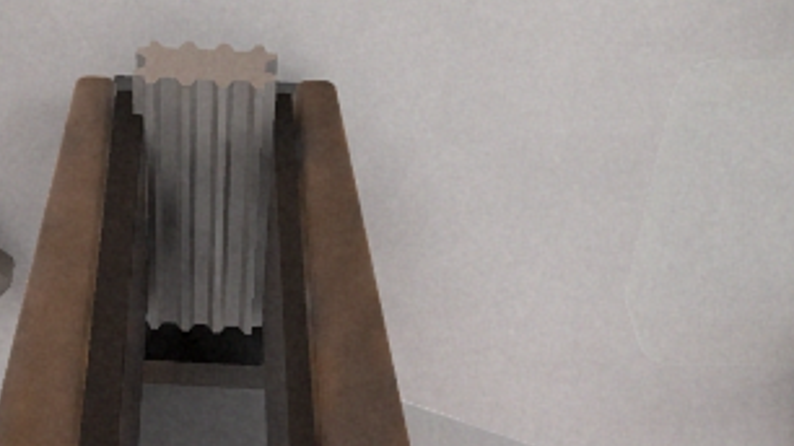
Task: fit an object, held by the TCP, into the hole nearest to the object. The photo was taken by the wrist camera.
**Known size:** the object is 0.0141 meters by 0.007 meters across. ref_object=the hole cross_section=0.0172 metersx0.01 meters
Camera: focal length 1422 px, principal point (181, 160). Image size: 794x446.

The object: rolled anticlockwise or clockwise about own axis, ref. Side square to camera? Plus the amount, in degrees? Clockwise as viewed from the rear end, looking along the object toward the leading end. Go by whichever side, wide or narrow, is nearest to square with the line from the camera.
3° clockwise
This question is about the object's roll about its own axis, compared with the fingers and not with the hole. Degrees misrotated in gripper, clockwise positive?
+3°
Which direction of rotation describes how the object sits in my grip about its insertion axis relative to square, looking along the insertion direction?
Clockwise
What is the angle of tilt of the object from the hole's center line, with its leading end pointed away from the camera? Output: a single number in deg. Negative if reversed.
4
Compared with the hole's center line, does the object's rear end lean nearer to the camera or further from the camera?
nearer
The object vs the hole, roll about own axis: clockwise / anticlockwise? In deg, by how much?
1° anticlockwise
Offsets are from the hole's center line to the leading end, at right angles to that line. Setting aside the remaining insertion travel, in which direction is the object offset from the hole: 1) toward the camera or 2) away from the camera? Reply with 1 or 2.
1
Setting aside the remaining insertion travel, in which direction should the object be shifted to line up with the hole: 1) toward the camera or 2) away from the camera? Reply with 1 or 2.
2
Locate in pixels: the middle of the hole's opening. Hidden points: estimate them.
(202, 333)
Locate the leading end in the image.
(201, 308)
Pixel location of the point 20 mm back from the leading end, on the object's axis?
(203, 182)
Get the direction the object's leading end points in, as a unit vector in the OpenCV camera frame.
[0.00, 0.74, 0.67]
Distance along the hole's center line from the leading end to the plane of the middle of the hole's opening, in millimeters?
7 mm
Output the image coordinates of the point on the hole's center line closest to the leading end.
(202, 288)
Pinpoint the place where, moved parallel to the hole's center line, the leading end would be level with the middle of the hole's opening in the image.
(201, 353)
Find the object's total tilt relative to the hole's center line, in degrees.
4
